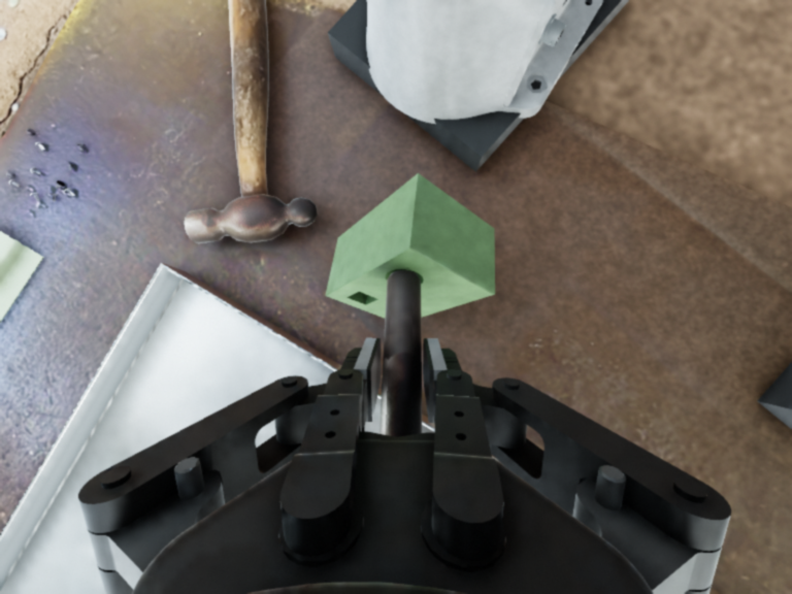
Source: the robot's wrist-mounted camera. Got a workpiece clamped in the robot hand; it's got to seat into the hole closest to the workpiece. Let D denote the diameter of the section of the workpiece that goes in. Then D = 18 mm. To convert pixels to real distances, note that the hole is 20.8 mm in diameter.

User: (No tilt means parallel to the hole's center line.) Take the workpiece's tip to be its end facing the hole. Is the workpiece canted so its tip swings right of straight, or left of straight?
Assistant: Left
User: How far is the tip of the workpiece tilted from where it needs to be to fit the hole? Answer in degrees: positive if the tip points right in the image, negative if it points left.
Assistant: -5°
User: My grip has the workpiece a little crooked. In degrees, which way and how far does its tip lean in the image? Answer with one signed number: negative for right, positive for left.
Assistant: 5°
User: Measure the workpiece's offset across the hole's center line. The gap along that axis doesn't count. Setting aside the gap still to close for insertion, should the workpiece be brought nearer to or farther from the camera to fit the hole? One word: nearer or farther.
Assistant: farther
